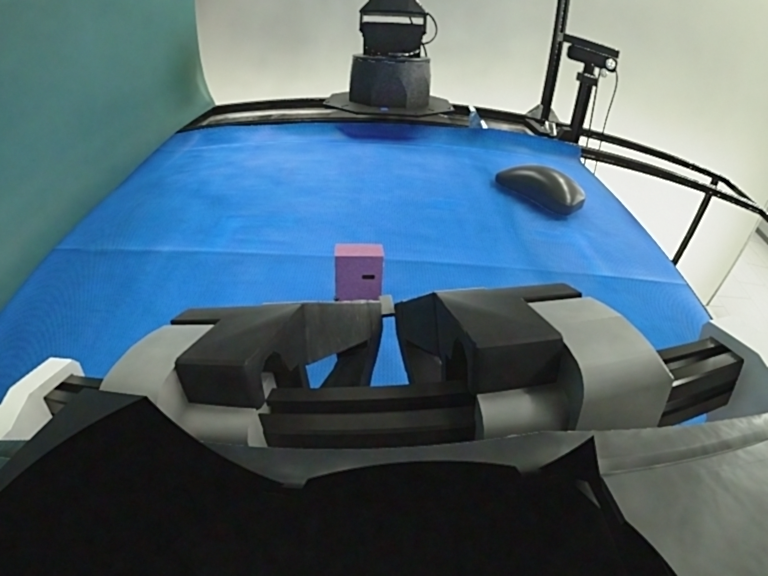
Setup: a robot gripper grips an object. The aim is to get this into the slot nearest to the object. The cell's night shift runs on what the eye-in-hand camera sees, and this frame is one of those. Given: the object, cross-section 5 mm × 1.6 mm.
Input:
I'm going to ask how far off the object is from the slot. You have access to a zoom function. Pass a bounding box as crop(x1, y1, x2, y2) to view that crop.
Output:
crop(330, 220, 430, 320)
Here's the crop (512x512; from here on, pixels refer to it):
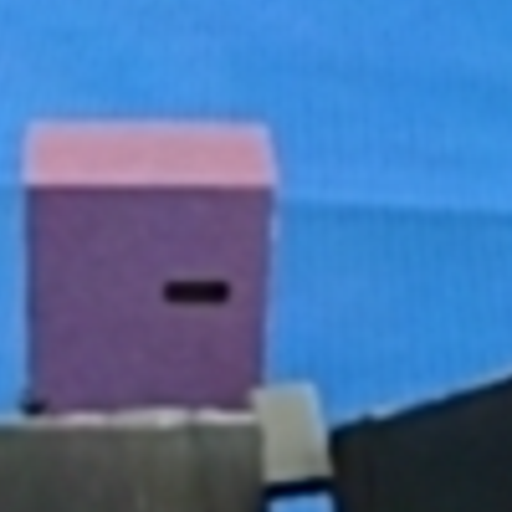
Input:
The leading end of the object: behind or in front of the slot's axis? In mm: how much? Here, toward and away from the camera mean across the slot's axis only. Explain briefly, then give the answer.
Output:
Leading end at (280, 395), slot at (196, 292)
Gap along the axis ≈ 23.8 mm
Pushed straight in, it lands at (256, 255)
Its miss has a component of 28.7 px toward the viewer
Scale that way ≈ 10.03 px/mm
Offset = 28.7 / 10.03 = 2.9 mm
Answer: 2.9 mm in front
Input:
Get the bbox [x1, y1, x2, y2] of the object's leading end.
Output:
[247, 383, 313, 407]
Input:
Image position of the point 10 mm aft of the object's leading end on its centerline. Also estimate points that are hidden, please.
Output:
(294, 465)
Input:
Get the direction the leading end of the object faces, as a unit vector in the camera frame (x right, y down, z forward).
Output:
[-0.09, -0.47, 0.87]
